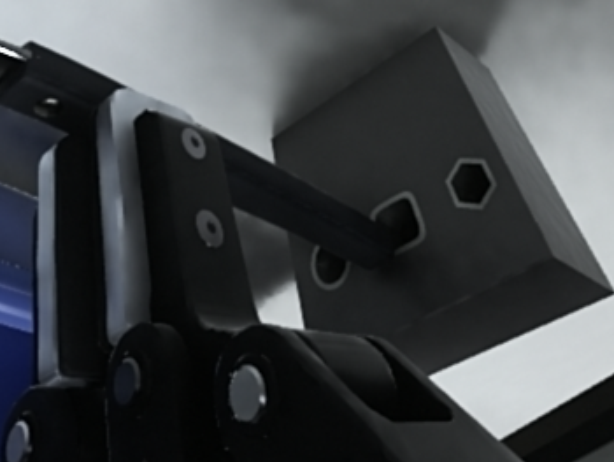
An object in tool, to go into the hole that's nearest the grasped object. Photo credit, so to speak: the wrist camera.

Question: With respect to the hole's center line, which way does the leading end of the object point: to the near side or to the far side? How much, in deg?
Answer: Far side, 1°
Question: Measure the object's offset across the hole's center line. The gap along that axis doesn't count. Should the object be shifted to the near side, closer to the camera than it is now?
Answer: Yes
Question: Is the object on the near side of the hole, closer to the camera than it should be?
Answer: No
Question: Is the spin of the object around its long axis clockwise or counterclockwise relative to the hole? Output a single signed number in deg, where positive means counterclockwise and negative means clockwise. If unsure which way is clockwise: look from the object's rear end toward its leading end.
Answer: -1
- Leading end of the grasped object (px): (377, 248)
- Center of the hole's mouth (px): (396, 224)
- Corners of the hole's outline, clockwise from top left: (372, 214), (408, 193), (423, 235), (385, 255)
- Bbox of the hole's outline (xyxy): [372, 193, 423, 255]
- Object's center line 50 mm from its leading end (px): (243, 185)
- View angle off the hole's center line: 37°
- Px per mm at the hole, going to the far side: 3.4
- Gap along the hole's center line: 1 mm
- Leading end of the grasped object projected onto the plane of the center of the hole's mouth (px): (380, 250)
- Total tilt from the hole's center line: 1°
